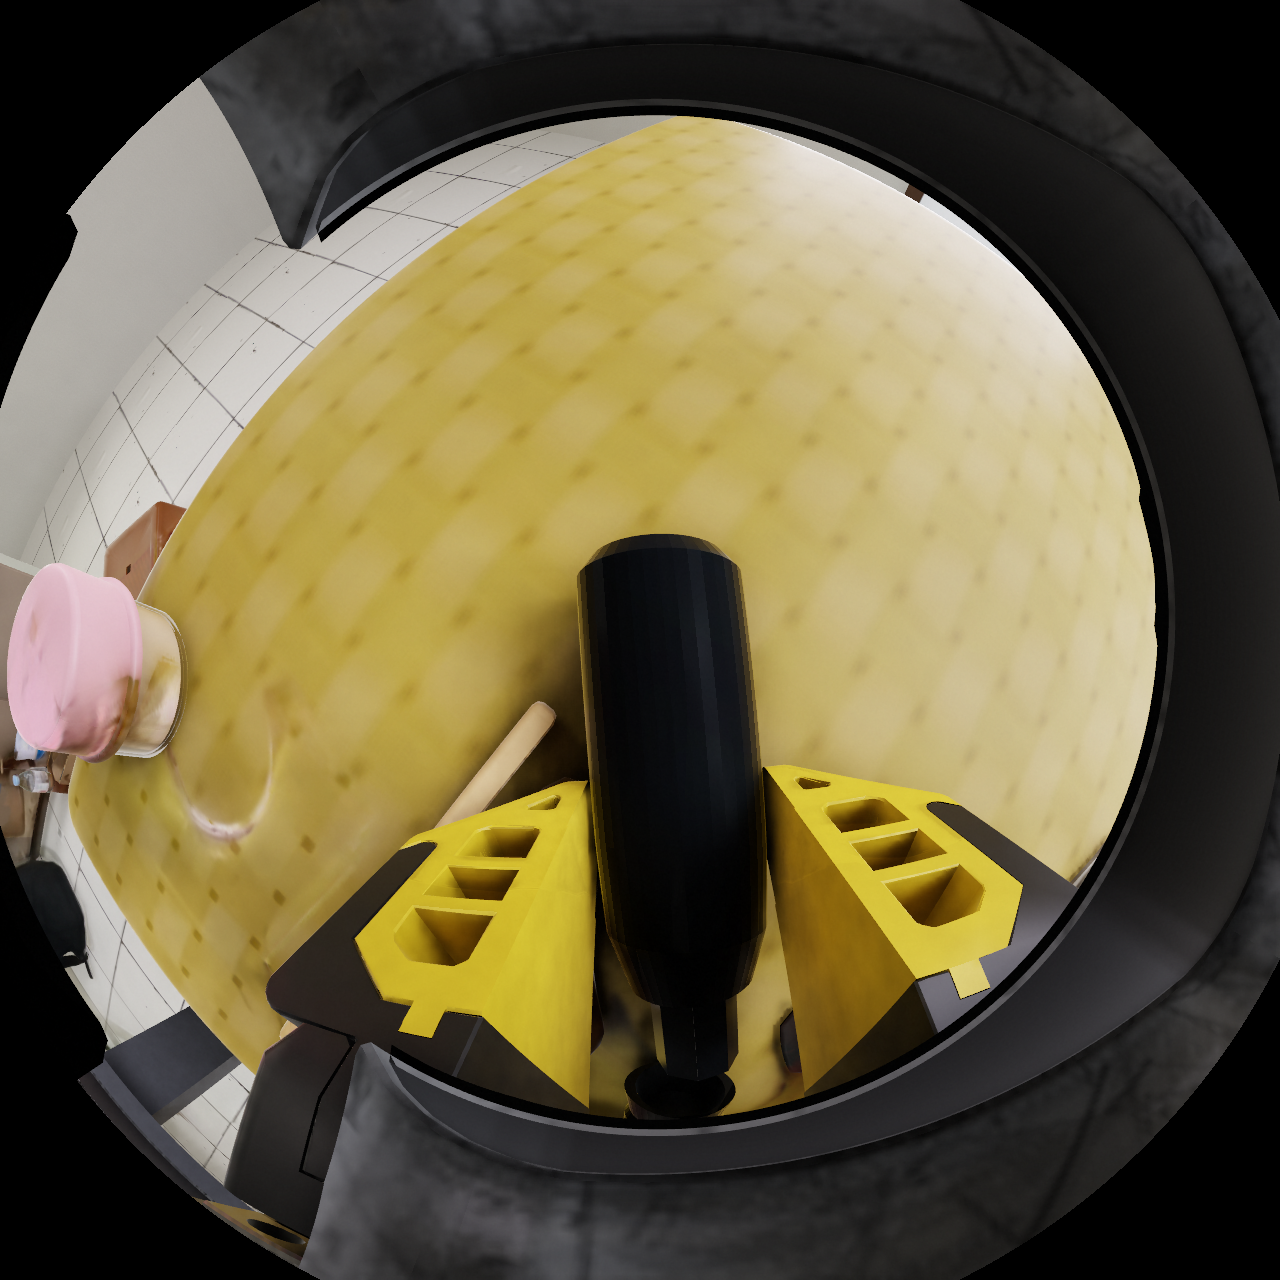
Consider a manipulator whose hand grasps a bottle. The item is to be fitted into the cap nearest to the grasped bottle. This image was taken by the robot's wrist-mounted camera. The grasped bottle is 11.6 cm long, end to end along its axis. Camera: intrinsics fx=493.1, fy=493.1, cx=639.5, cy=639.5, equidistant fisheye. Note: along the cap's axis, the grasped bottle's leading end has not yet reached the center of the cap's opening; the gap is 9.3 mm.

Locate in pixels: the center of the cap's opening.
(680, 1087)

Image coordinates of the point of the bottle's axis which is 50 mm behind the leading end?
(685, 871)

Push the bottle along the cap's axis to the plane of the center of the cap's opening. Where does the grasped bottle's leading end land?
(691, 1083)

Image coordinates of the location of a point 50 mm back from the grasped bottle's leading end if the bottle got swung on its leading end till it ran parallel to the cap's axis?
(730, 869)

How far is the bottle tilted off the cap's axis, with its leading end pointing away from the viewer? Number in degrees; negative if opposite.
+2.8

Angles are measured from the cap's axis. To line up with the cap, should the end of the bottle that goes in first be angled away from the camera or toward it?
toward

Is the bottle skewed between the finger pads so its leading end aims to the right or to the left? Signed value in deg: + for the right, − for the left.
+0.6

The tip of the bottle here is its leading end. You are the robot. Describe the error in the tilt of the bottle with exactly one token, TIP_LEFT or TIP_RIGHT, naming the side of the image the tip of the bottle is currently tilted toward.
TIP_RIGHT

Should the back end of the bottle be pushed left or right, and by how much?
Right, 10.5°

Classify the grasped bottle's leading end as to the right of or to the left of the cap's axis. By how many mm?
right, 2.4 mm

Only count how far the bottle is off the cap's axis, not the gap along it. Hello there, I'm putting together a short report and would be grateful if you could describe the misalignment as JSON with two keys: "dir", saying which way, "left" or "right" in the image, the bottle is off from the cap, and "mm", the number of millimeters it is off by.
{"dir": "right", "mm": 2.4}

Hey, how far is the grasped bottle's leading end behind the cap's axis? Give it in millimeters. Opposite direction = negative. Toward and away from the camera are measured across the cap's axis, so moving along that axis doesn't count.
+2.4

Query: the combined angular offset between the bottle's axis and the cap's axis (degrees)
10.9 degrees
